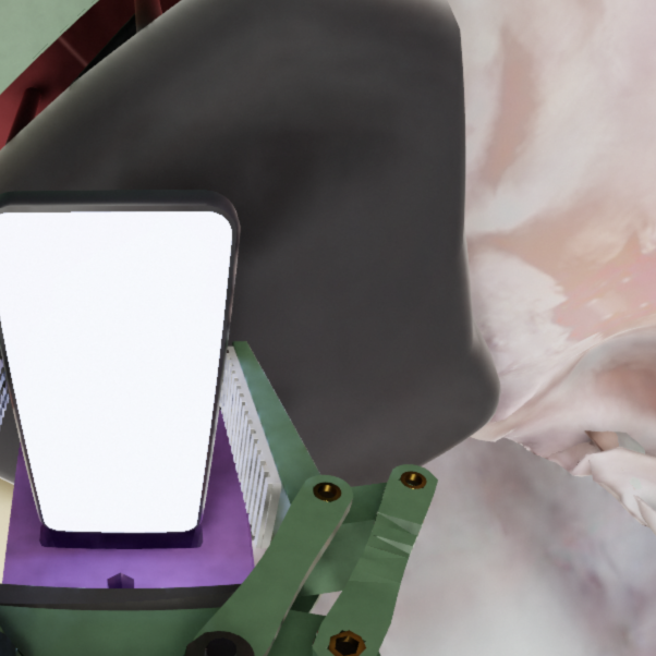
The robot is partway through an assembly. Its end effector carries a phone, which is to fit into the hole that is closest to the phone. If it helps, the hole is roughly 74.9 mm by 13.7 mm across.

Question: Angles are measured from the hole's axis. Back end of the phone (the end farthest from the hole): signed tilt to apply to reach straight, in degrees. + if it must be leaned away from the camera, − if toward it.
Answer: -8°
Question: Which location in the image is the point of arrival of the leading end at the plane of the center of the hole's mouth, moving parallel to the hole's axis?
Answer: (121, 536)
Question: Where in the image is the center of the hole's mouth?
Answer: (121, 535)
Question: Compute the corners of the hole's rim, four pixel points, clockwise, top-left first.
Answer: (41, 520), (201, 521), (203, 547), (38, 546)
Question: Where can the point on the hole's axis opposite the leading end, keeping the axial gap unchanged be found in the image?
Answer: (120, 526)
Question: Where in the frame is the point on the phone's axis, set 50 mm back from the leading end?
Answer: (117, 463)
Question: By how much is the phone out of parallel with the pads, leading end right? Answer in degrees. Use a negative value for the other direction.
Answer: 1
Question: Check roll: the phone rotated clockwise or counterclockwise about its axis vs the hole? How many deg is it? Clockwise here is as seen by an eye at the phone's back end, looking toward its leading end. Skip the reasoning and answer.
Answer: 0 degrees
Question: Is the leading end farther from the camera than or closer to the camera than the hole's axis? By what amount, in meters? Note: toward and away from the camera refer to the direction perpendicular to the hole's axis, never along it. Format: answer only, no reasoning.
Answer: 0.000 m
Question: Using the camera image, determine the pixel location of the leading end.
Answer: (121, 527)
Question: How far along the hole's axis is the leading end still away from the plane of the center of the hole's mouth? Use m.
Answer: 0.011 m
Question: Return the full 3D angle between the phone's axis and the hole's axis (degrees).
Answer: 8 degrees
